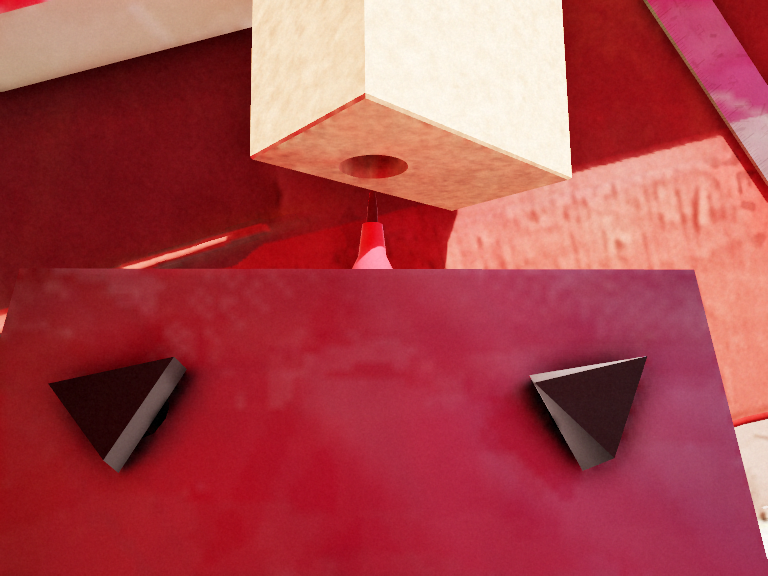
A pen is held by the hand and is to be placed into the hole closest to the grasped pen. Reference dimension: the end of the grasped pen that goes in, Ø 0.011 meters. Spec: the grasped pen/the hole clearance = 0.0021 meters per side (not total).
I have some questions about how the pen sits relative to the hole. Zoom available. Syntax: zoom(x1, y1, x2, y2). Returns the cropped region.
zoom(300, 140, 470, 310)
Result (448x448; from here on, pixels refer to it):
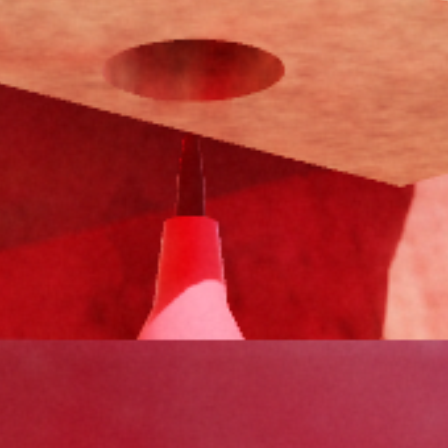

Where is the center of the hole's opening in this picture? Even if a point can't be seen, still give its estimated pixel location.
(193, 72)

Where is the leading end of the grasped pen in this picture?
(190, 131)

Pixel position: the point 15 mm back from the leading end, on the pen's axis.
(190, 307)

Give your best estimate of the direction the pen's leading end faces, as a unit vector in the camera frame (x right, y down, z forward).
[0.00, -0.98, 0.18]

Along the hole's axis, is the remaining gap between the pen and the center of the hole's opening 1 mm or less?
no

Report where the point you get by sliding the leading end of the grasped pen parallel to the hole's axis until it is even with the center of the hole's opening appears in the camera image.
(190, 72)

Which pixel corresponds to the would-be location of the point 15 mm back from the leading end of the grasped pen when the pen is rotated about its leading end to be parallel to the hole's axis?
(192, 309)

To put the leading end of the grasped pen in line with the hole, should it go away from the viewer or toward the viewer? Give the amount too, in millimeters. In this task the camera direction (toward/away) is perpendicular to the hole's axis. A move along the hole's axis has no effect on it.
0 mm

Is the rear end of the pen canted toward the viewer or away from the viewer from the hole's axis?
toward

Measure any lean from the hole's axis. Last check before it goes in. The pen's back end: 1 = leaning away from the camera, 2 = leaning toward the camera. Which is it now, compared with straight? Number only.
2
